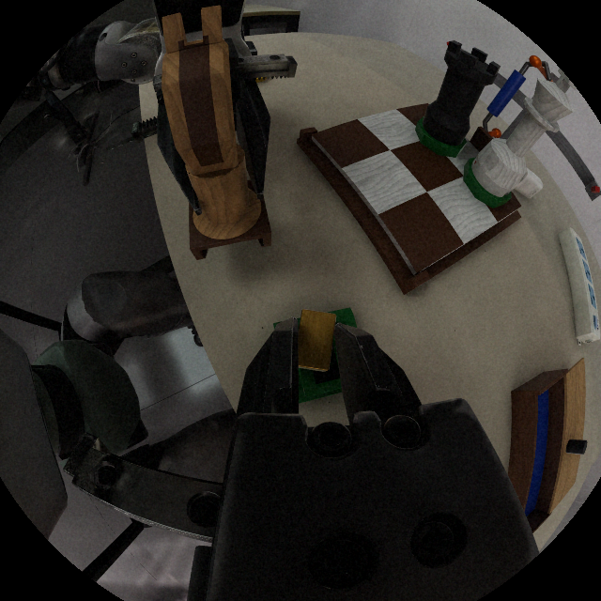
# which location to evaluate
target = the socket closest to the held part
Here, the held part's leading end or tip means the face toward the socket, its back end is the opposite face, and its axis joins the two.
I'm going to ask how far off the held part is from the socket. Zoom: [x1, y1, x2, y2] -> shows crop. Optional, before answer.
[220, 280, 350, 410]
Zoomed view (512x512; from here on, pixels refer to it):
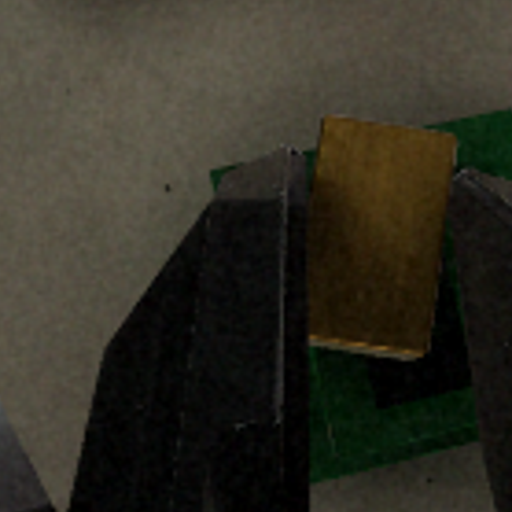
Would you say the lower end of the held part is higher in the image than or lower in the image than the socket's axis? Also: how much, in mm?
Higher, 6.8 mm
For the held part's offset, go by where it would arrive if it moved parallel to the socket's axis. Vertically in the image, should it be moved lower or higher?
Lower
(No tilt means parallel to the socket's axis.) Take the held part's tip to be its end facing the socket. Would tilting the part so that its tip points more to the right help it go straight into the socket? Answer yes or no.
no
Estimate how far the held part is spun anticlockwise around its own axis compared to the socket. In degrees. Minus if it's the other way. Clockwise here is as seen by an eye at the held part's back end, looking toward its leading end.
-22
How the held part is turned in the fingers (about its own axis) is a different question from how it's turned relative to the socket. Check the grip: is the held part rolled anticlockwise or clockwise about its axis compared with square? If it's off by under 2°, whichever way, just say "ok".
Clockwise
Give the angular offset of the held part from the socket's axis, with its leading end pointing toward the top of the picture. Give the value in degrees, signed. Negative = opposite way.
-3
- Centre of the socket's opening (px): (421, 304)
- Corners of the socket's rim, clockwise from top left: (330, 215), (460, 186), (510, 390), (379, 425)
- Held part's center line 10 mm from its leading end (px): (372, 237)
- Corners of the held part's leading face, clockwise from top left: (321, 142), (443, 161), (414, 361), (287, 341)
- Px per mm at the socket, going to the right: 7.6
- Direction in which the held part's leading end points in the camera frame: [-0.01, 0.32, 0.95]
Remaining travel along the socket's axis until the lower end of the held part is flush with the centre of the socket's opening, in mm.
Hard to tell when looking along the axis: probably 0 to 8 mm. A side view would help.
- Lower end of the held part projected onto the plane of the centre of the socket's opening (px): (365, 251)
